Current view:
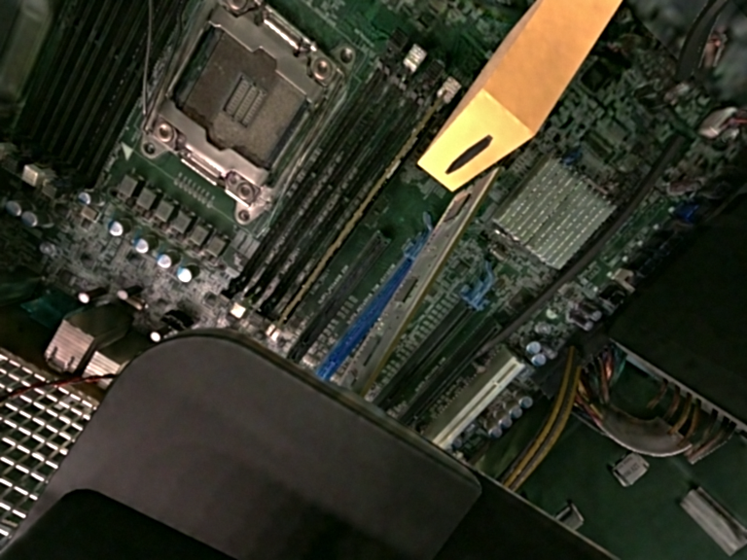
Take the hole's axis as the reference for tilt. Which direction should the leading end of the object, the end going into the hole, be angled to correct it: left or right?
right

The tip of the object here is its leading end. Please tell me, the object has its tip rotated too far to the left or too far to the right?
Too far to the left.

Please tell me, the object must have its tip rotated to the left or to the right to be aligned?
To the right.

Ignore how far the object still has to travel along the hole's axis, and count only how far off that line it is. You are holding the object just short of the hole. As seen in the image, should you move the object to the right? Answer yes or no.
No

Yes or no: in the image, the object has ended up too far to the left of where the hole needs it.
No

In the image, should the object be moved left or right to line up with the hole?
Left

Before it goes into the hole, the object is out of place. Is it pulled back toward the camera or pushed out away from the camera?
Pulled back
